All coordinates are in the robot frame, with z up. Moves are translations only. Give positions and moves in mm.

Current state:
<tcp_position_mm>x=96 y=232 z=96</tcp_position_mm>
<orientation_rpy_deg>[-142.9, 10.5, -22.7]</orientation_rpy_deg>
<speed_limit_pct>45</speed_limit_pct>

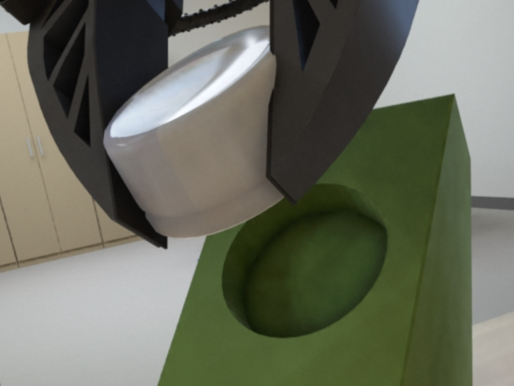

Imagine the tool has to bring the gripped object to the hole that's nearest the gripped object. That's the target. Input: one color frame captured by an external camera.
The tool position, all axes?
x=96 y=232 z=96
